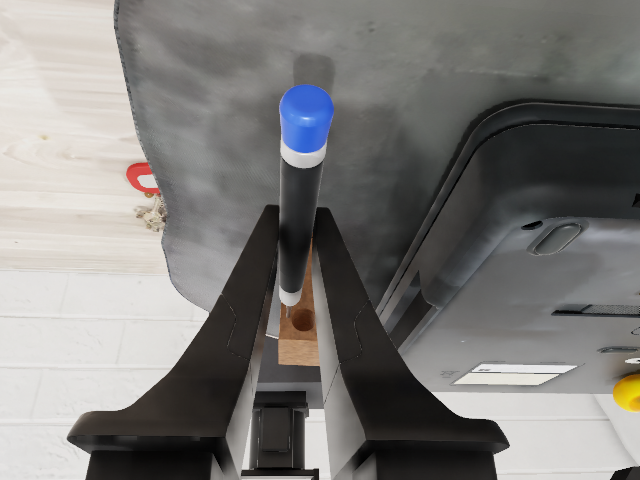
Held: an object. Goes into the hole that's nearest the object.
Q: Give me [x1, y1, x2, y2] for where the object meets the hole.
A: [250, 270, 350, 370]
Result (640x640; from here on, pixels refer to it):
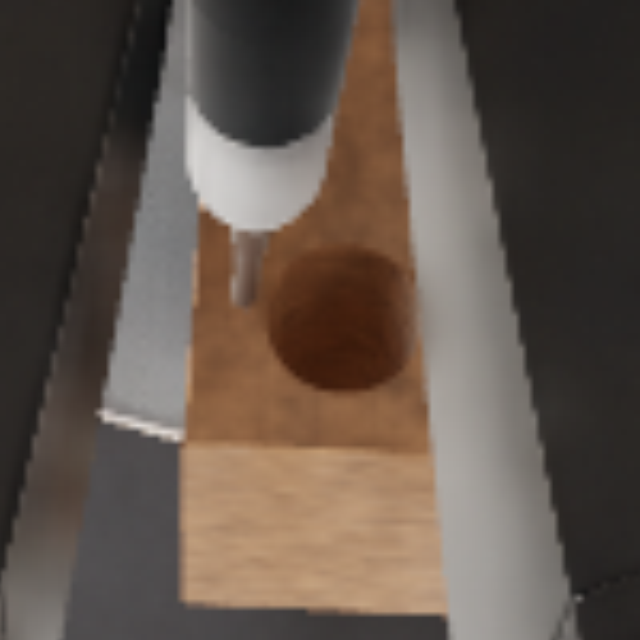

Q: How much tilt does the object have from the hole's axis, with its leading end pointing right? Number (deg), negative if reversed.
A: -1

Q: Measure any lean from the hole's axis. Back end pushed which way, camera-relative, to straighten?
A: Toward the camera.

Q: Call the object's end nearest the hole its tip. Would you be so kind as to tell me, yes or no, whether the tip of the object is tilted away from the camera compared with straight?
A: No

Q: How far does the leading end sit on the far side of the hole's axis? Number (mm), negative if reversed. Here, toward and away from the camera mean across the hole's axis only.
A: 0

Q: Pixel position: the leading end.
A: [244, 309]

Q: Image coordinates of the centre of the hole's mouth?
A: [344, 317]

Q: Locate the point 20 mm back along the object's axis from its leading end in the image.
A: [257, 163]

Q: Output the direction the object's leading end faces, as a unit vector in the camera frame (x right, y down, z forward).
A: [-0.09, 0.54, 0.83]

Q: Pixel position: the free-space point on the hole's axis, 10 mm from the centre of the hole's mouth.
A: [351, 261]

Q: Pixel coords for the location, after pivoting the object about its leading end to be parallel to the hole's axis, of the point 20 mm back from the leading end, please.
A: [249, 189]

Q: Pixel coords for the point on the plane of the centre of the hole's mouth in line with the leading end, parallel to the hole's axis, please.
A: [243, 316]
